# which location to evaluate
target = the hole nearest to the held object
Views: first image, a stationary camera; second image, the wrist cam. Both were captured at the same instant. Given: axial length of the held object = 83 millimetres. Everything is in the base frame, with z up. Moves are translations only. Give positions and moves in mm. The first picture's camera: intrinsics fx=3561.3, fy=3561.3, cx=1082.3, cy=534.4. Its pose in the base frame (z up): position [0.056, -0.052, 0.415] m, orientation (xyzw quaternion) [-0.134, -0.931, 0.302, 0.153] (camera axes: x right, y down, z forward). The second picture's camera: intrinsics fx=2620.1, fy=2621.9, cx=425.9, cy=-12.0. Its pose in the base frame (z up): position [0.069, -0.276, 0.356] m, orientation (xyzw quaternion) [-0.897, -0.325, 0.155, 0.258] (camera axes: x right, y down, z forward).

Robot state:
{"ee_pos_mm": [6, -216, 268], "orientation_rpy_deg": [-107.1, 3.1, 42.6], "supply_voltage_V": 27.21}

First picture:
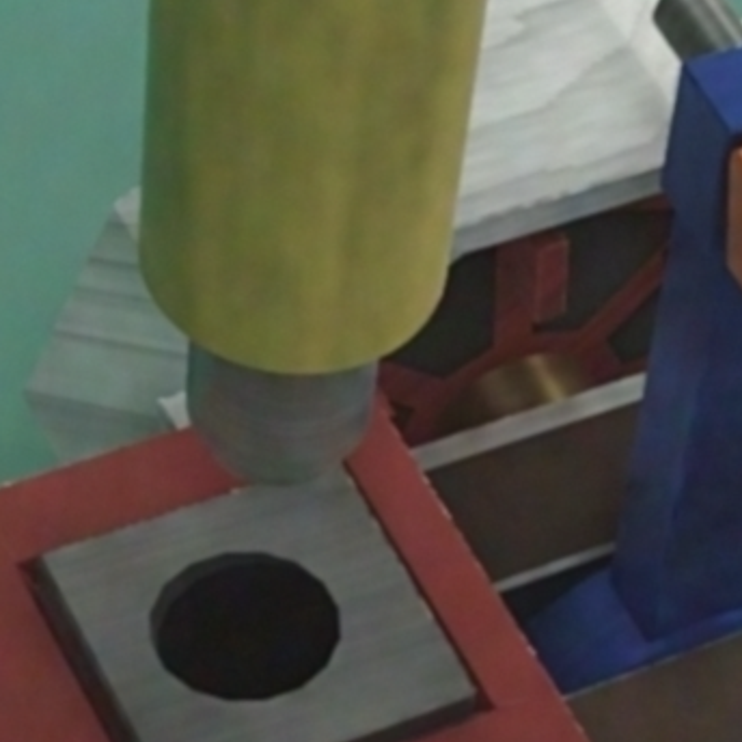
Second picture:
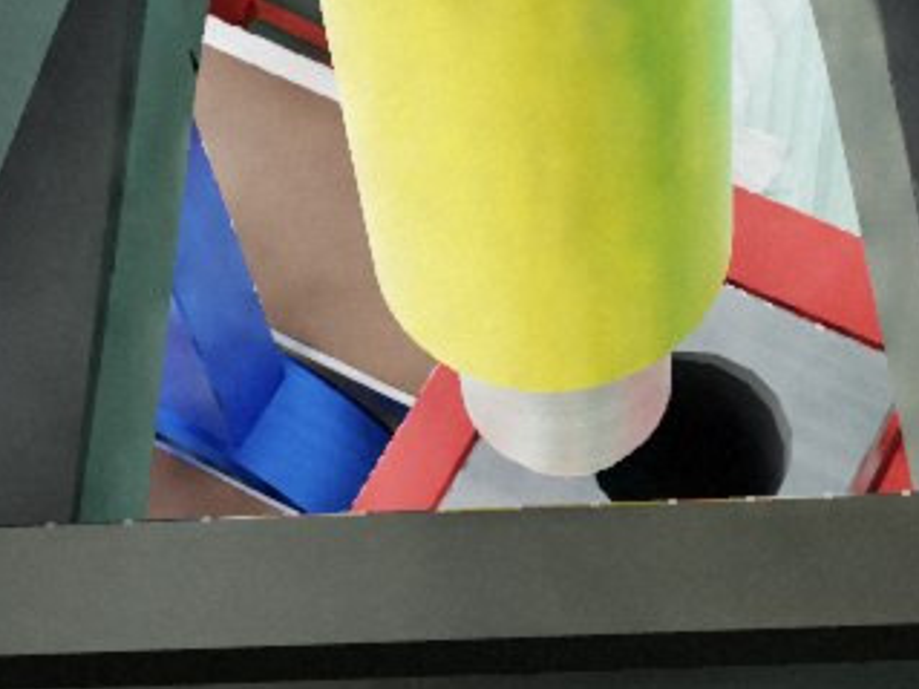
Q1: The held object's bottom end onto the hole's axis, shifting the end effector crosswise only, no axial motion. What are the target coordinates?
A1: [10, -208, 268]
